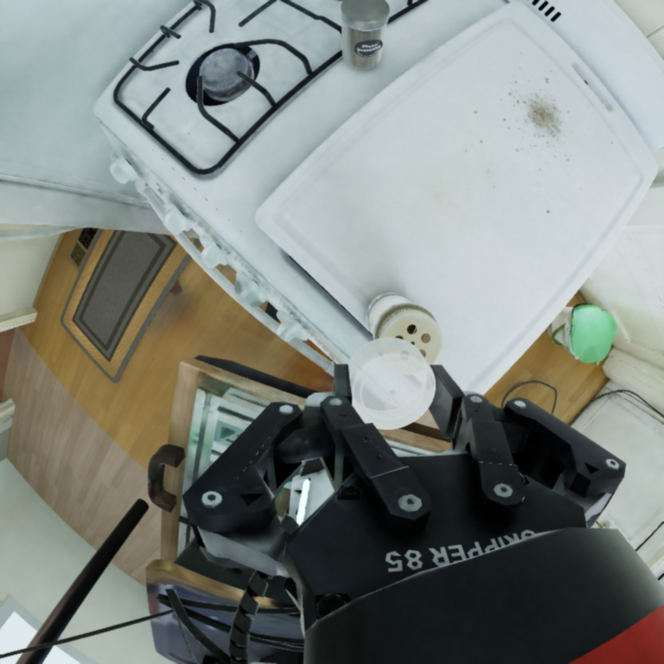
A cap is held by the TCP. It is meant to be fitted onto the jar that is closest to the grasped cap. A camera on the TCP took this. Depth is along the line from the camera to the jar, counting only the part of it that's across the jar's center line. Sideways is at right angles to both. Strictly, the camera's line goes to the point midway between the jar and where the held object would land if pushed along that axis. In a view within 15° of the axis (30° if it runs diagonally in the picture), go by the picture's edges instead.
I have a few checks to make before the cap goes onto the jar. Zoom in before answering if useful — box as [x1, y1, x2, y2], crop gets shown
[290, 260, 510, 480]
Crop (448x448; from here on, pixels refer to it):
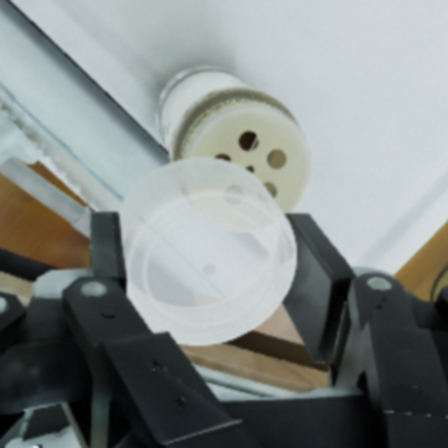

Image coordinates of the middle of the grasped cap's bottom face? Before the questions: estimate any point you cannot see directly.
[196, 237]

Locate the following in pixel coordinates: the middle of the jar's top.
[250, 170]

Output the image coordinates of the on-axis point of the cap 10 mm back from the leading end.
[203, 255]

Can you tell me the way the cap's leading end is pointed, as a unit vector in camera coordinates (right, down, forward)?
[-0.01, -0.31, 0.95]

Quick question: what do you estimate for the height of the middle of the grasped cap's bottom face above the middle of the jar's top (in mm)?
28.1

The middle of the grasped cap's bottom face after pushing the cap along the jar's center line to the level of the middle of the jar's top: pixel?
[185, 205]

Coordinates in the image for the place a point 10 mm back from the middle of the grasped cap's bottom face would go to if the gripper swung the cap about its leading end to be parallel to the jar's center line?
[201, 251]

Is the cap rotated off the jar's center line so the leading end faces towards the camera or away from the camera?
Towards

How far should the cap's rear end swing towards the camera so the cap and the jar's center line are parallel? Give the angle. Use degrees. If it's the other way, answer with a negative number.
+6
